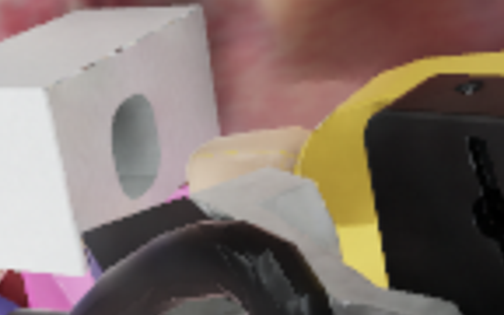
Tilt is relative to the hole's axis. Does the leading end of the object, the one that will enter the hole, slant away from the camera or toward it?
away
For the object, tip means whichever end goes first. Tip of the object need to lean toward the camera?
Yes
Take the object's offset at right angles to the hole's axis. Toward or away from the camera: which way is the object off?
Away from the camera
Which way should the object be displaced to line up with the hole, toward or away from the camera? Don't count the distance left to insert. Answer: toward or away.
toward
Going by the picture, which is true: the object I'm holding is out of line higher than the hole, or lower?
lower
